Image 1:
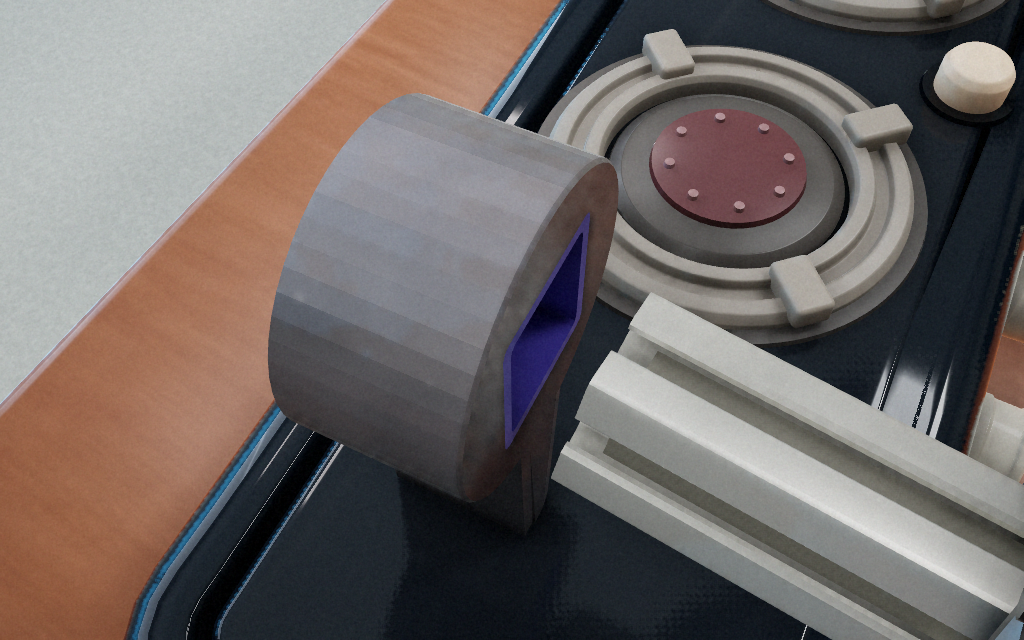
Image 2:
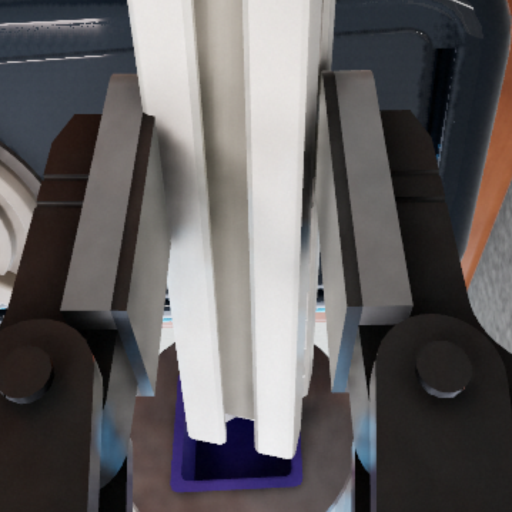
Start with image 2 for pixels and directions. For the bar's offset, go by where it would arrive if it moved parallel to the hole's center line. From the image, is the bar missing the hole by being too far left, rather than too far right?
No
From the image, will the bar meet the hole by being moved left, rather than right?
Yes
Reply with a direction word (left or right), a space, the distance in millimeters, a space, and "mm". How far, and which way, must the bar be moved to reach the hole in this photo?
left 4 mm
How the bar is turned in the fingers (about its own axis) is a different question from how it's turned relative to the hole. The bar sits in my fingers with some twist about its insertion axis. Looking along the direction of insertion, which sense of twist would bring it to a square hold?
Counterclockwise
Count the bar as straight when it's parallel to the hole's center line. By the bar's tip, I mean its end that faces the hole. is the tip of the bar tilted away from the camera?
no
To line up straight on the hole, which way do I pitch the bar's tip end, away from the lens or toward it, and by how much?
Away from the lens, 5°
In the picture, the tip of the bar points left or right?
left
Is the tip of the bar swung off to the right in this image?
No.
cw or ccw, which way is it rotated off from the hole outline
cw
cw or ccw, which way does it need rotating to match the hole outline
ccw
